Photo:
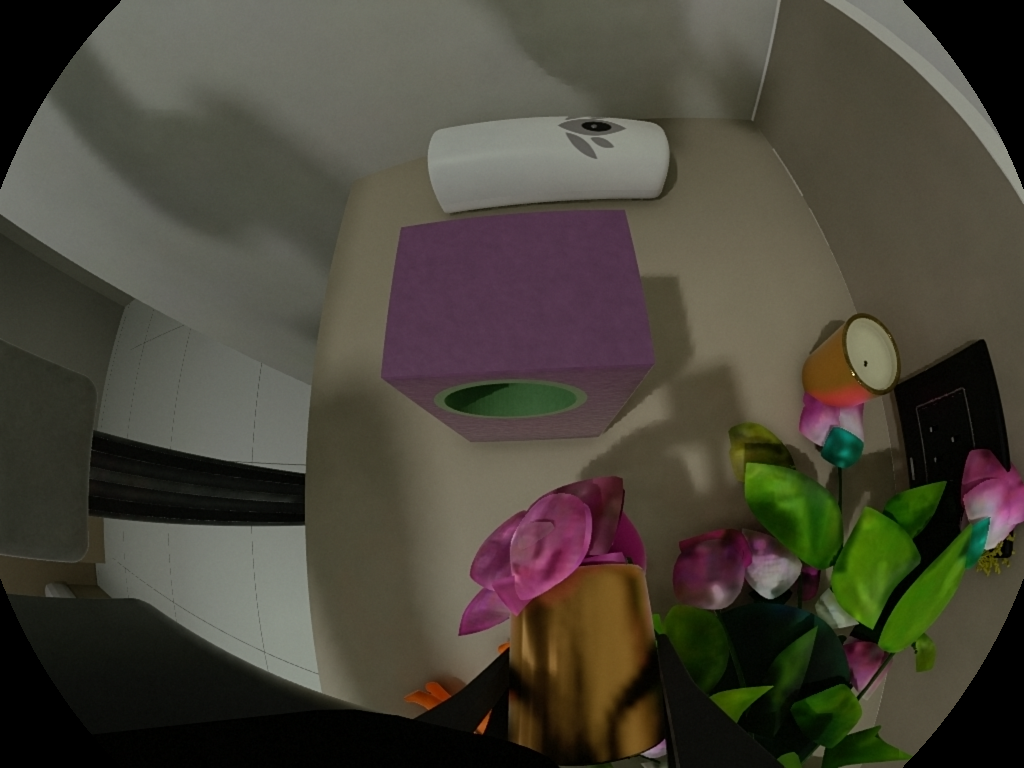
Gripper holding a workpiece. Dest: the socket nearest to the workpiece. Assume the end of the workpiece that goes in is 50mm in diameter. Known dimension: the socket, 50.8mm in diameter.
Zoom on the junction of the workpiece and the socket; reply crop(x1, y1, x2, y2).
crop(220, 188, 800, 768)
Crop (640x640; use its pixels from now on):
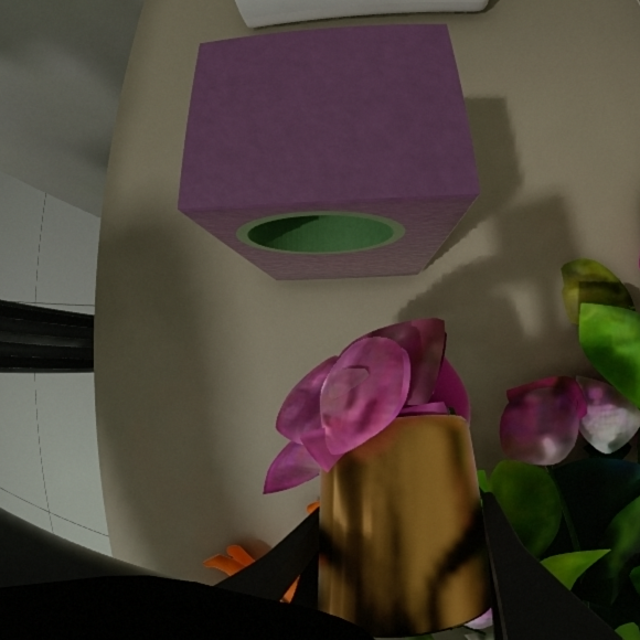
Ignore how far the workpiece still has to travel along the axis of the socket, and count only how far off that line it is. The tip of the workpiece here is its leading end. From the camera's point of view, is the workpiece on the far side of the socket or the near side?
The near side
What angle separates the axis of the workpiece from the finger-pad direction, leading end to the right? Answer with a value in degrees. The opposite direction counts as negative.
-1
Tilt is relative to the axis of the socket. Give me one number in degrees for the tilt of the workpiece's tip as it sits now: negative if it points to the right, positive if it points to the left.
+2°
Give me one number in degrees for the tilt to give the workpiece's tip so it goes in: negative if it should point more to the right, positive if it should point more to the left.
-2°
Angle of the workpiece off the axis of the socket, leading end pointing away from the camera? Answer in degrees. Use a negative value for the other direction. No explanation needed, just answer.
20
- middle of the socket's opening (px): (320, 236)
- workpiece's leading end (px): (394, 427)
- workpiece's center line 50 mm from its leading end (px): (403, 575)
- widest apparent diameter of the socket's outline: 146 px
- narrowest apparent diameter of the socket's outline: 37 px
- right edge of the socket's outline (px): (393, 233)
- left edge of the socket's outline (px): (249, 239)
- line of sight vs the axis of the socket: 76°
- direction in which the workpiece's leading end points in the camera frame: [-0.03, -0.80, 0.61]
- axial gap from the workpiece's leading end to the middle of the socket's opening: 65.4 mm
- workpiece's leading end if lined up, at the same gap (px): (324, 427)
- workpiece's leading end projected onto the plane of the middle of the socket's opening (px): (386, 231)
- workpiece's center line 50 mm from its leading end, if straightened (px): (393, 558)
